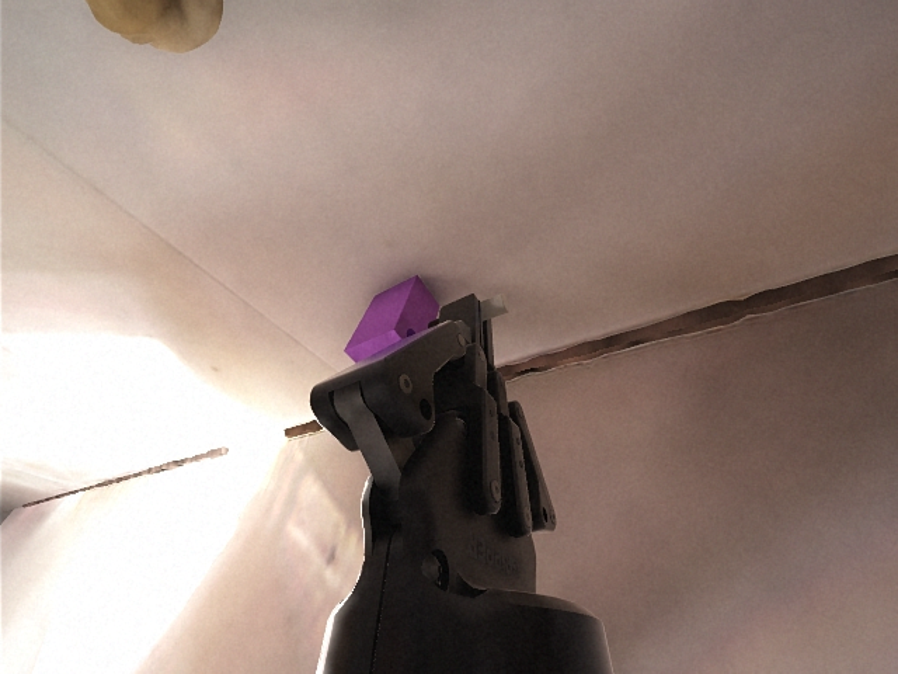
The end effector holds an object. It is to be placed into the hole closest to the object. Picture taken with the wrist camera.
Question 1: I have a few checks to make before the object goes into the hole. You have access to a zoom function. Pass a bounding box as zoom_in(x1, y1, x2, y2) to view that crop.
zoom_in(340, 250, 490, 400)
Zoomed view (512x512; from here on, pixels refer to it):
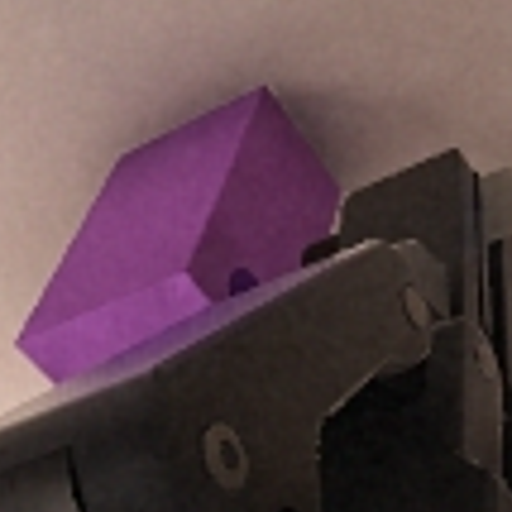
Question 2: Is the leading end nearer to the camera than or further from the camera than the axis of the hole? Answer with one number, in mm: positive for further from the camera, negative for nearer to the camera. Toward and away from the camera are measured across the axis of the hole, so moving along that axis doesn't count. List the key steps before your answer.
Leading end at x=317, y=273, hole at x=248, y=297
Gap along the axis ≈ 16.0 mm
Pushed straight in, it lands at x=240, y=303
Its miss has a component of 10.2 px nearer to the camera
Scale that way ≈ 3.15 px/mm
Offset = 10.2 / 3.15 = 3.2 mm
Final answer: -3.2
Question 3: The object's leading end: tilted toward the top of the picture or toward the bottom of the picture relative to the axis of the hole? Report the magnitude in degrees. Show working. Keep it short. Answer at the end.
Leading end at x=317, y=273
30 mm back along its center line: x=477, y=209
If it were straight, that would be at x=477, y=210
The difference has a component of 0.3 px toward the top of the picture
At about 6.54 px/mm, that's 0.3 / 6.54 = 0.0 mm
Its tail end leans asin(0.0 / 30) = 0° that way
Final answer: 0°
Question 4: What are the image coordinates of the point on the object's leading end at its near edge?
x=303, y=279
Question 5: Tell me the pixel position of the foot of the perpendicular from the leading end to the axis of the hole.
x=324, y=267
